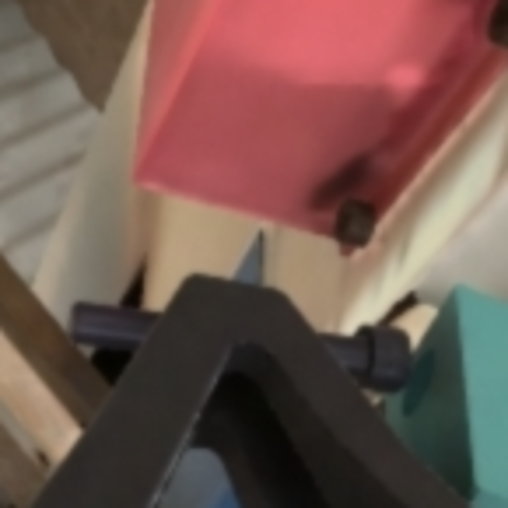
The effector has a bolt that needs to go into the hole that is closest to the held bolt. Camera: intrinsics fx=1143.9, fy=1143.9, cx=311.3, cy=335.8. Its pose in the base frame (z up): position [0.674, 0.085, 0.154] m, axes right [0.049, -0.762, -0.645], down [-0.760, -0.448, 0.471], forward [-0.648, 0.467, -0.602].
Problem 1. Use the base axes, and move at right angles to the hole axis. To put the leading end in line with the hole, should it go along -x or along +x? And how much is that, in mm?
-x, 1 mm
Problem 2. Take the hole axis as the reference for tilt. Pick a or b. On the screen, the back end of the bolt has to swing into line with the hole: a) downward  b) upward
b
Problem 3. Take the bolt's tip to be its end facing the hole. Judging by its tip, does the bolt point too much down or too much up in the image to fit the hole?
up
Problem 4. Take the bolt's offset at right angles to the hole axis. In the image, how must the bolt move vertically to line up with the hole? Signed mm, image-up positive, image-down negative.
-2 mm
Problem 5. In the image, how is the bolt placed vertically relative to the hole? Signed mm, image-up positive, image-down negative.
+2 mm
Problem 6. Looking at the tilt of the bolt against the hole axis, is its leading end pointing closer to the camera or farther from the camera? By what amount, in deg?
Farther, 11°
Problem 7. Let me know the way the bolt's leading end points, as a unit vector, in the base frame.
[-0.28, -0.59, -0.76]
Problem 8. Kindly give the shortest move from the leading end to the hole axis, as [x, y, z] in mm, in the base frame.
[-0.7, -1.0, 1.8]
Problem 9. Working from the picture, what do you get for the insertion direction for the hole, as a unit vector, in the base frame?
[-0.36, -0.77, -0.54]
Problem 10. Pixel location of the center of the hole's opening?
(418, 382)
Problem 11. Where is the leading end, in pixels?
(398, 361)
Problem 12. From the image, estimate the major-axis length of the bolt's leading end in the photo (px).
68 px
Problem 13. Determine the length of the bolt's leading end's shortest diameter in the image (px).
29 px
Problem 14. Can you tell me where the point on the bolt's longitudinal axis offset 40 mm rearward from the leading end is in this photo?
(131, 329)
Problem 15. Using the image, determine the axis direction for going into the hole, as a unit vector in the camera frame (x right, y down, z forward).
[0.91, 0.36, 0.20]
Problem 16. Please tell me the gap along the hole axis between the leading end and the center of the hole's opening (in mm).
4 mm
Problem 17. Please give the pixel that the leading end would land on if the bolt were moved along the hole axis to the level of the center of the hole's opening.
(420, 370)
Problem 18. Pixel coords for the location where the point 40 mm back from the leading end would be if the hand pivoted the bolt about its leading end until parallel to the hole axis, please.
(142, 259)
